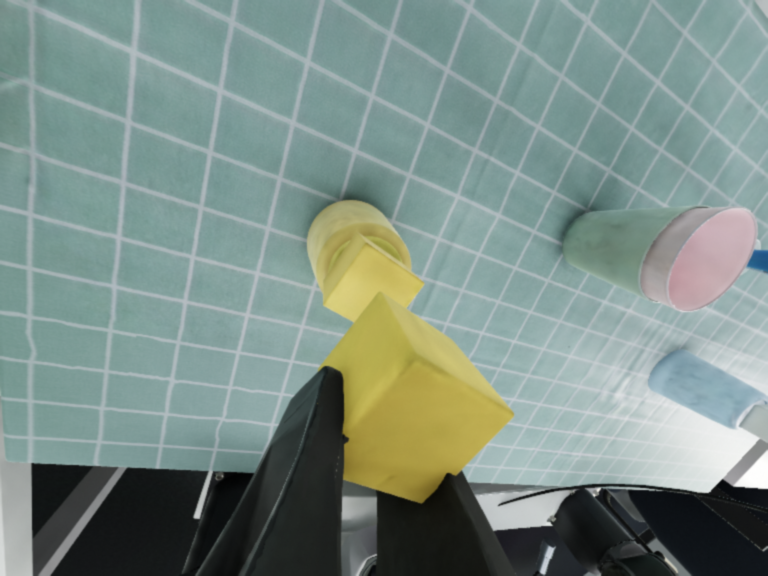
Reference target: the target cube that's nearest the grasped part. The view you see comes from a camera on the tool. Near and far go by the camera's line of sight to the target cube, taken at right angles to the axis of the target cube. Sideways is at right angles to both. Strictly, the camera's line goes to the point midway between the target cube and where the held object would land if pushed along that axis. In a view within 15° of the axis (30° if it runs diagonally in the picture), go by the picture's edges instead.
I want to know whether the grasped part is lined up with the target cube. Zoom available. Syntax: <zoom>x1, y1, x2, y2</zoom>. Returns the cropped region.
<zoom>190, 110, 540, 460</zoom>
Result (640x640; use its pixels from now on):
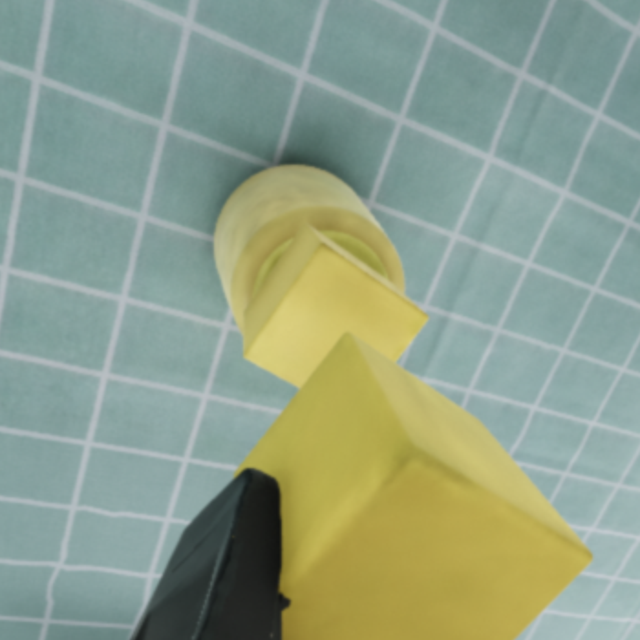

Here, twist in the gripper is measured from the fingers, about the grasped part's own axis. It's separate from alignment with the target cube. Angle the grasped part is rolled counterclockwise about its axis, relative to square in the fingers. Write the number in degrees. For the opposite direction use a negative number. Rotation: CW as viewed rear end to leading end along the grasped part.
-1

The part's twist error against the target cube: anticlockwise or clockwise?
The twist error is clockwise.

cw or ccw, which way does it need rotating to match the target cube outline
ccw
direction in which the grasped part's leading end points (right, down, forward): [-0.21, -0.35, 0.91]

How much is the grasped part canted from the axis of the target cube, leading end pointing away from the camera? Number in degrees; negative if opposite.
0
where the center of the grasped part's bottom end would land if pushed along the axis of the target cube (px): [331, 369]
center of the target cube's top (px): [339, 337]

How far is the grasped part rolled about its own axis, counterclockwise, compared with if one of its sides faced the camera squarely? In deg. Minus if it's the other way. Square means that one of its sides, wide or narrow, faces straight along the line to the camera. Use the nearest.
+34
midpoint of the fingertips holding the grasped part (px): [333, 545]
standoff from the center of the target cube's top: 34.2 mm

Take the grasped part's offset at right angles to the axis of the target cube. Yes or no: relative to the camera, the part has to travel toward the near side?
Yes

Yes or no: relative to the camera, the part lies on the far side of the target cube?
Yes
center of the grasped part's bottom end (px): [361, 445]

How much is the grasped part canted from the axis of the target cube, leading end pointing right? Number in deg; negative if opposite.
0
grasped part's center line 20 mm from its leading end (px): [390, 521]
